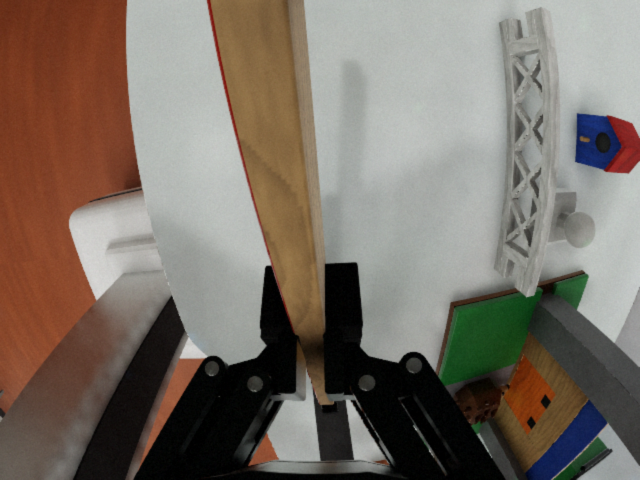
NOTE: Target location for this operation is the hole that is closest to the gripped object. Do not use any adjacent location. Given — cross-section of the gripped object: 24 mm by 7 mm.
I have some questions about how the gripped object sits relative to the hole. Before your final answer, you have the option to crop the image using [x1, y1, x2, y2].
[250, 280, 390, 420]
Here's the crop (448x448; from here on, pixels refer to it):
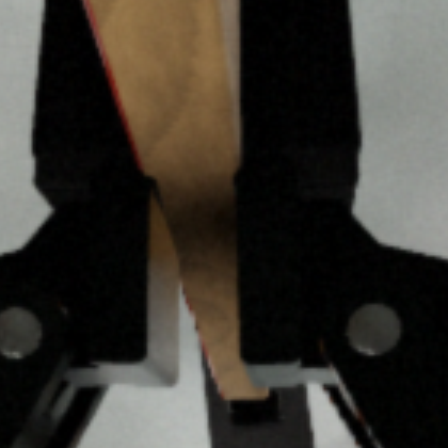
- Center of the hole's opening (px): (248, 354)
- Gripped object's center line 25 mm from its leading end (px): (235, 275)
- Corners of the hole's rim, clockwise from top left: (215, 289), (265, 283), (283, 421), (231, 427)
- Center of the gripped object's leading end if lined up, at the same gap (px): (245, 326)

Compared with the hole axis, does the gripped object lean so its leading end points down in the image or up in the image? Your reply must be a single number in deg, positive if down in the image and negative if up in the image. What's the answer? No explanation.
+3

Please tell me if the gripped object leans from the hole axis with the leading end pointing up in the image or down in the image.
Down

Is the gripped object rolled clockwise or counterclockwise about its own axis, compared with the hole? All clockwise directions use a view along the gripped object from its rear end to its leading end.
Clockwise

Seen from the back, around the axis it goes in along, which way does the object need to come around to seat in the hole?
Counterclockwise

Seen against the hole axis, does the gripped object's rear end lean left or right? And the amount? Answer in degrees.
1° left
